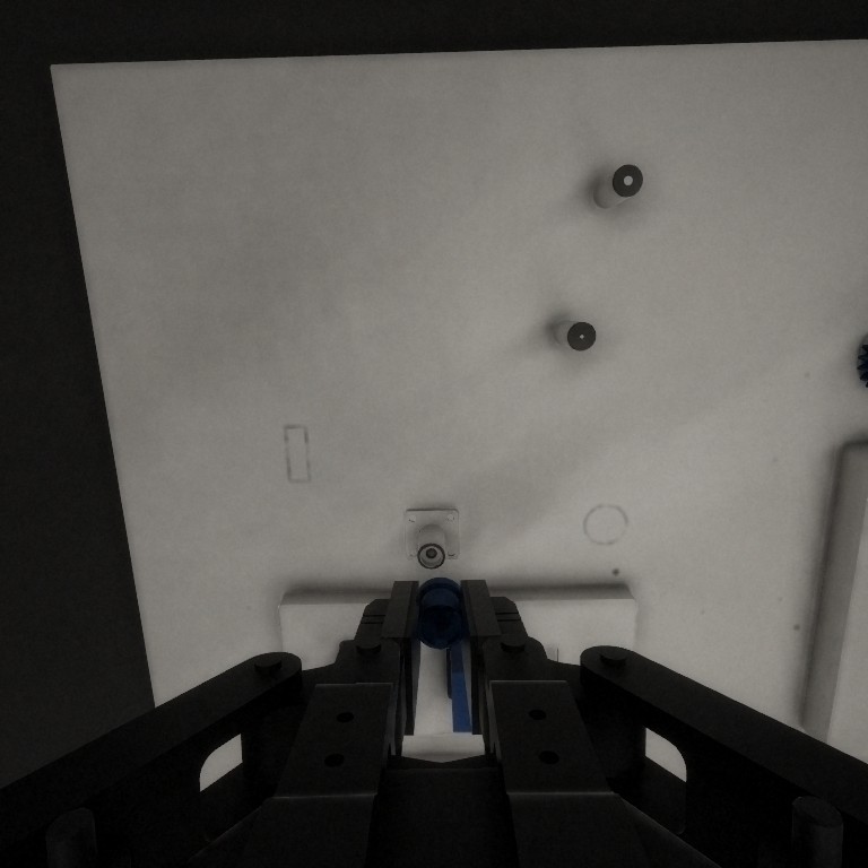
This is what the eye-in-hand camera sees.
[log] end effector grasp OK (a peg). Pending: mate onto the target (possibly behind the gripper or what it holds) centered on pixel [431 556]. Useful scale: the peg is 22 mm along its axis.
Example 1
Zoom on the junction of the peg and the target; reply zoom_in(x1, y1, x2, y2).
zoom_in(330, 520, 490, 680)
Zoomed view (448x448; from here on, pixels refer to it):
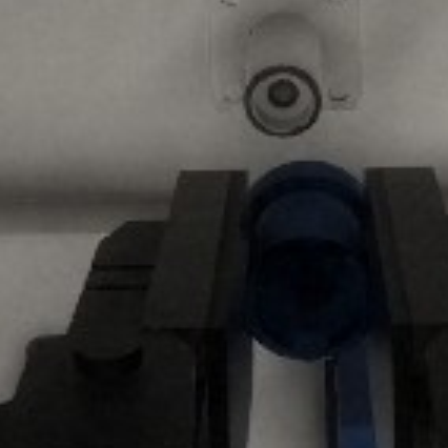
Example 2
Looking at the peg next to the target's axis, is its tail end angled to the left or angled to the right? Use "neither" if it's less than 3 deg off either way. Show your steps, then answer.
Leading end at (307, 220)
20 mm back along its center line: (309, 332)
If it were straight, that would be at (307, 334)
The difference has a component of 1.9 px to the right
At about 10.94 px/mm, that's 1.9 / 10.94 = 0.2 mm
Its tail end leans asin(0.2 / 20) = 1° that way, so its leading end points to the left
Answer: neither
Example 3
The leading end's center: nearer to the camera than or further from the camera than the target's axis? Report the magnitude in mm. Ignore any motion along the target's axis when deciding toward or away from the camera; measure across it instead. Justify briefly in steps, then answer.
Leading end at (307, 220), target at (282, 103)
Gap along the axis ≈ 7.2 mm
Pushed straight on, it lands at (306, 185)
Its miss has a component of 82.2 px further from the camera
Scale that way ≈ 8.47 px/mm
Offset = 82.2 / 8.47 = 9.7 mm
Answer: 9.7 mm further
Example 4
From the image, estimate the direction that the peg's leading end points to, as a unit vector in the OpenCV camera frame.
[0.00, -0.22, 0.98]
